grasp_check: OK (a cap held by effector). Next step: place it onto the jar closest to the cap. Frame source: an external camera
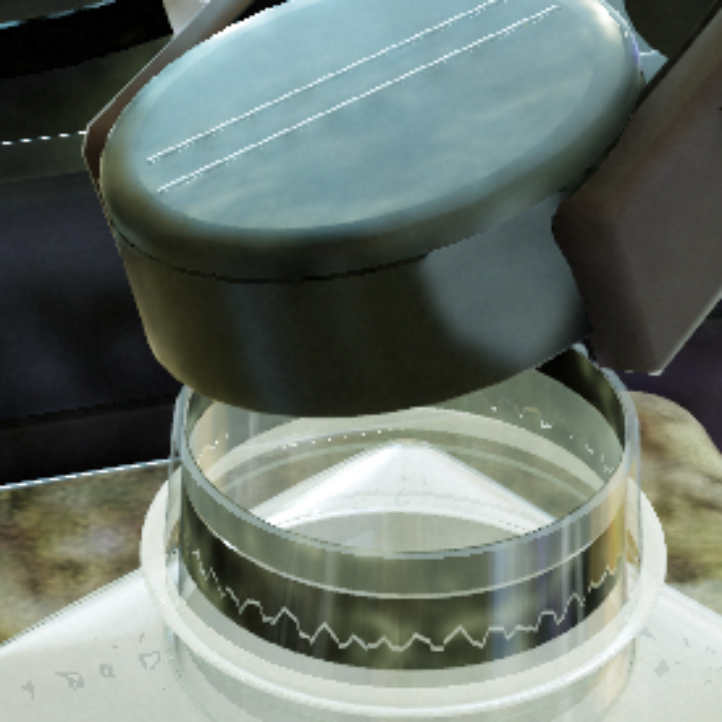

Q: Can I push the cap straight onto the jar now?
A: Not yet. Swing the cap's top 14 deg right, pivoting on its lower end. Then guide it straight on.

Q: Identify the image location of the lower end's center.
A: (407, 263)

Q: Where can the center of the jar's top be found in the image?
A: (405, 421)

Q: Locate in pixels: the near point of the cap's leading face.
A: (403, 414)

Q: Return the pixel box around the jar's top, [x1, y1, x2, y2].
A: [170, 295, 639, 560]

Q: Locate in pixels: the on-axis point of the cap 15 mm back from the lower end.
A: (372, 137)

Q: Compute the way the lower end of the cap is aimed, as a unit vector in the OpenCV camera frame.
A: [0.26, 0.81, 0.52]

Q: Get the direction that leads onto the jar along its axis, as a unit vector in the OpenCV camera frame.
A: [0.02, 0.83, 0.56]

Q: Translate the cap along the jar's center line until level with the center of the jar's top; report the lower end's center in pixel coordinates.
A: (403, 420)
